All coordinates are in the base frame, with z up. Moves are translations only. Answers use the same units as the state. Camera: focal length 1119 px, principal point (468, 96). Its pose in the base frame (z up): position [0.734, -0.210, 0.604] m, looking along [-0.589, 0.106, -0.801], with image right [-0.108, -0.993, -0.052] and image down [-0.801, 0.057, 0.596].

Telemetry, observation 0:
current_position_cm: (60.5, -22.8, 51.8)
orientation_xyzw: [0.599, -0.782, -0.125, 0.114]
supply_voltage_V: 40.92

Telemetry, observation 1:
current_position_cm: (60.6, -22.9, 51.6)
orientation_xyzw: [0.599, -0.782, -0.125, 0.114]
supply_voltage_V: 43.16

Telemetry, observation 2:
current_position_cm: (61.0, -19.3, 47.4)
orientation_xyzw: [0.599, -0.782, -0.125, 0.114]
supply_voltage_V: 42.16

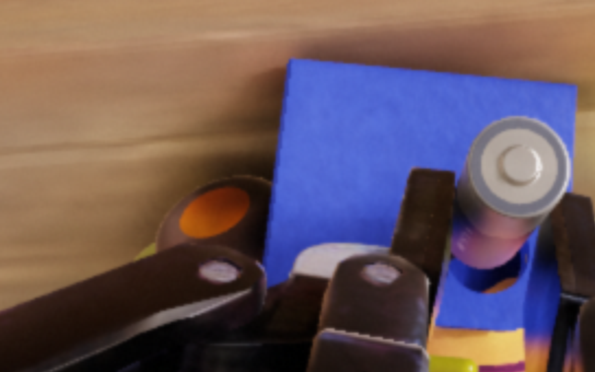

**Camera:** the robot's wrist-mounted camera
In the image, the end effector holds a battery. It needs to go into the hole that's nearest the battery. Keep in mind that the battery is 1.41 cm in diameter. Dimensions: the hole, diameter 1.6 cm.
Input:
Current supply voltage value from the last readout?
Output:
42.16 V
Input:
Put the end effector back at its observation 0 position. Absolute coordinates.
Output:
(60.5, -22.8, 51.8)
